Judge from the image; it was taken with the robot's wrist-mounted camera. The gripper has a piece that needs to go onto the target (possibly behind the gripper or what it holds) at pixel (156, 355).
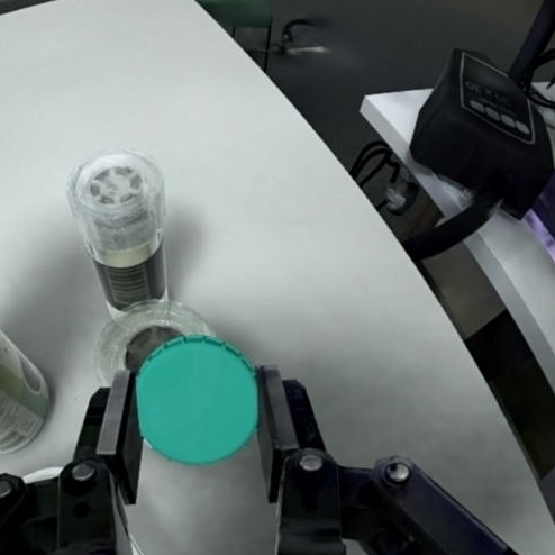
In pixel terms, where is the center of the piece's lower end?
(197, 397)
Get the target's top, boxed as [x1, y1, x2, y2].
[93, 298, 221, 418]
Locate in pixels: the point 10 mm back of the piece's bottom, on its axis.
(196, 405)
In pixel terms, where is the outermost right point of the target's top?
(220, 349)
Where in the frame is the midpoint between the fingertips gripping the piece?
(196, 393)
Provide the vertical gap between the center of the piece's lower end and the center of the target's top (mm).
12.7
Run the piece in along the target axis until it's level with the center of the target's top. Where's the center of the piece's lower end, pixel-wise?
(196, 406)
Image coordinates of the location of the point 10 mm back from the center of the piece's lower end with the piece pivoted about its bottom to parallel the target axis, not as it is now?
(197, 389)
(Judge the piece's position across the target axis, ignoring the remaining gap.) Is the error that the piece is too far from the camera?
No
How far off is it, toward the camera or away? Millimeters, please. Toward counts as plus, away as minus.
+20.4 mm
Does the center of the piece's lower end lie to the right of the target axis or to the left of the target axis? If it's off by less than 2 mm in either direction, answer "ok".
Right
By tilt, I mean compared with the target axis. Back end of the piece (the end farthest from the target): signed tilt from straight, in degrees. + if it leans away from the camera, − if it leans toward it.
-28°
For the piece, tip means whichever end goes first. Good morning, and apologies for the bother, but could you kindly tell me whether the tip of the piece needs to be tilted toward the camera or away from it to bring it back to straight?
Toward
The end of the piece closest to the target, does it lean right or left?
It leans right.
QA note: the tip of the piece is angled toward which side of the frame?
Right
